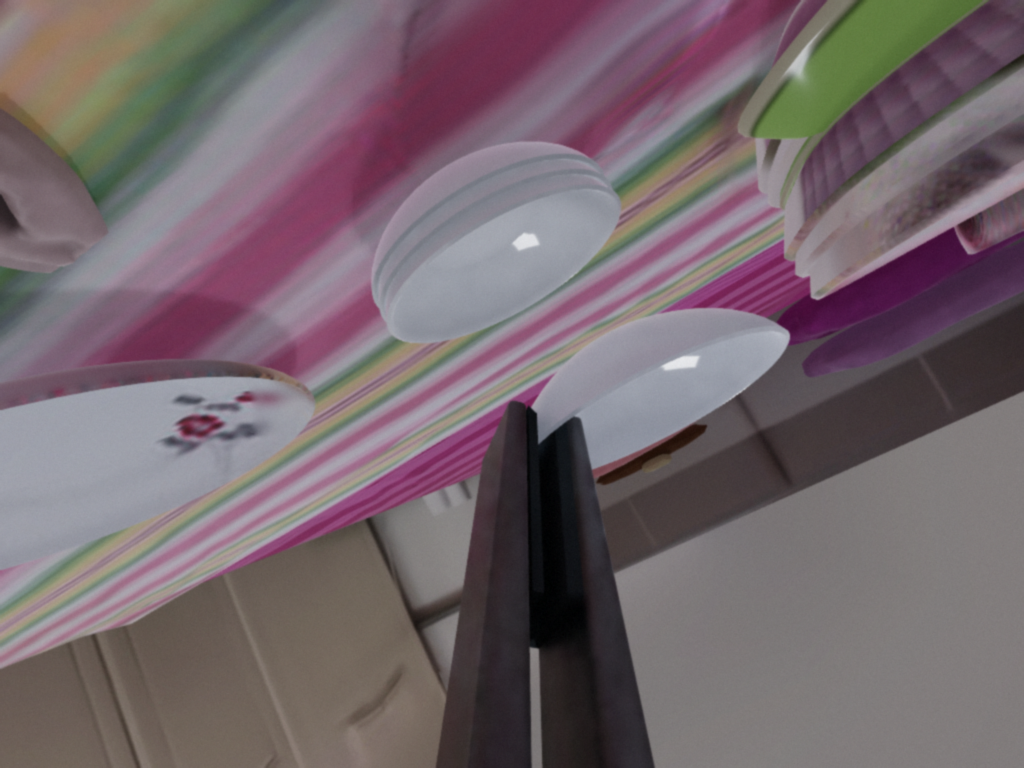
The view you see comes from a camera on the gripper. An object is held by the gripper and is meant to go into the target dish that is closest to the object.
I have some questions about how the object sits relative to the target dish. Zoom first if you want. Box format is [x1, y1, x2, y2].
[160, 90, 740, 670]
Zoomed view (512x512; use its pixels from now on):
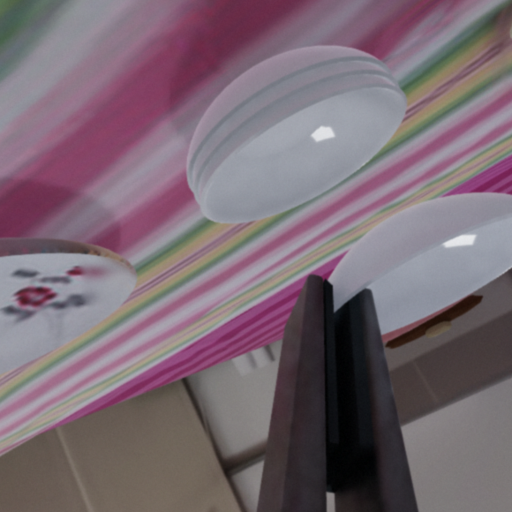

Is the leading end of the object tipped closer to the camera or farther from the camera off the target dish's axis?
farther

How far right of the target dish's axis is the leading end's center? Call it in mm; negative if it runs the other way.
16.0

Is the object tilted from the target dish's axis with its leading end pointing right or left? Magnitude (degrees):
right, 1 degree

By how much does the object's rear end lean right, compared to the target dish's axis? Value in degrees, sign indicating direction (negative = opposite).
-1

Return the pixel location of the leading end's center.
(402, 236)

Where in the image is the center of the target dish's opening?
(306, 164)

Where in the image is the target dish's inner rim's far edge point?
(325, 189)

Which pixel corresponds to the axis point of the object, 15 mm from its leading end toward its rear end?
(425, 276)

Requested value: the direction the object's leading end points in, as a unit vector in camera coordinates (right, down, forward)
[-0.39, -0.84, 0.38]

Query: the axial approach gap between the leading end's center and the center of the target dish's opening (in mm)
38.2 mm

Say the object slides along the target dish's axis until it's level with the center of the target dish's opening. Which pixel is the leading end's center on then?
(346, 139)

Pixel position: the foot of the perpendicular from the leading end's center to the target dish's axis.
(360, 261)

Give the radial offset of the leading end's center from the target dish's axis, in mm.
16.0 mm
